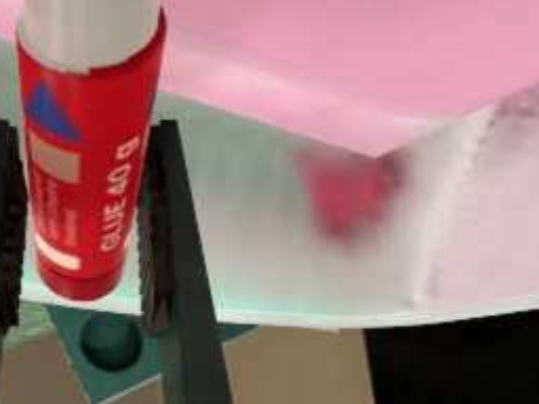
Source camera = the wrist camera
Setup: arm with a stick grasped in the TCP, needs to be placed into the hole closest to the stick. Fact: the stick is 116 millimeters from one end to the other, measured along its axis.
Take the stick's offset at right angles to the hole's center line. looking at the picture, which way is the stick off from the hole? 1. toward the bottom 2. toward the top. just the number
2
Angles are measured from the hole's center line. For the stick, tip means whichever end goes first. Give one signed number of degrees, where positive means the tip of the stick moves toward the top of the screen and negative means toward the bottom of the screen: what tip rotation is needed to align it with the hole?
12
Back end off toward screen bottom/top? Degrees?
Toward screen top, 12°
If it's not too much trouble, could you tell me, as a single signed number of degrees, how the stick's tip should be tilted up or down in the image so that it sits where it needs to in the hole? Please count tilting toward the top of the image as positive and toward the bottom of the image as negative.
+12°
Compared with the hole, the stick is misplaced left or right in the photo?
Left
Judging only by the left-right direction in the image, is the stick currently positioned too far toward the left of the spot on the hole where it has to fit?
Yes
